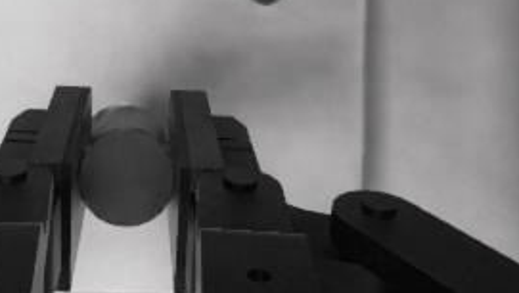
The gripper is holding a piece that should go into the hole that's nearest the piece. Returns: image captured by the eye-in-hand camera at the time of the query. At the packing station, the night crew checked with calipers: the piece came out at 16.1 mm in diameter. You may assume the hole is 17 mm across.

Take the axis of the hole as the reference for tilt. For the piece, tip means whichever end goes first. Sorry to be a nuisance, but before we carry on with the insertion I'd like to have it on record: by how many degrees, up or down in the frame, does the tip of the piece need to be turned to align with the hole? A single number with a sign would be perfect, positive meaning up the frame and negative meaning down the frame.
-5°

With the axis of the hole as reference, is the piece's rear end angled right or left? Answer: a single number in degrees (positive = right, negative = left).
-1
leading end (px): (129, 142)
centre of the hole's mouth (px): (120, 142)
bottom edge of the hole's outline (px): (120, 181)
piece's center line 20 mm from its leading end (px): (128, 153)
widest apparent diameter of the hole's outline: 77 px
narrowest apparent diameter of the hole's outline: 76 px
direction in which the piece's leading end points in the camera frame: [0.00, 0.04, 1.00]
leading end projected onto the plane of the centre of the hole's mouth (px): (129, 141)
